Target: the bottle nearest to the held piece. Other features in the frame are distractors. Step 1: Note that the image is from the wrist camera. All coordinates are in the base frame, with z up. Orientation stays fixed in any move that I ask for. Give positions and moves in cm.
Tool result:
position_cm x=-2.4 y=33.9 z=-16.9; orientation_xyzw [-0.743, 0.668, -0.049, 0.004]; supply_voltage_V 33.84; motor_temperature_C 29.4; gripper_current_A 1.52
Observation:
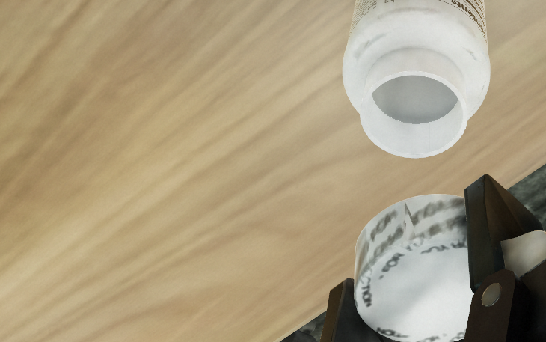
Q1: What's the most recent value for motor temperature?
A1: 29.4 C
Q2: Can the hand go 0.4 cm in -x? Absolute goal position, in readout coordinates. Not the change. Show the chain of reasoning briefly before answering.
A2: Now at x=-2.4 y=33.9 z=-16.9
Move by x=-0.4 y=0.0 z=0.0
x: -2.4 - 0.4 = -2.8
y: 33.9 + 0.0 = 33.9
z: -16.9 + 0.0 = -16.9
Answer: x=-2.8 y=33.9 z=-16.9
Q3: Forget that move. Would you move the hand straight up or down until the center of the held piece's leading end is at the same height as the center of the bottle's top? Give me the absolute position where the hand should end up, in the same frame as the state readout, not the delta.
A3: x=-2.4 y=33.9 z=-20.5
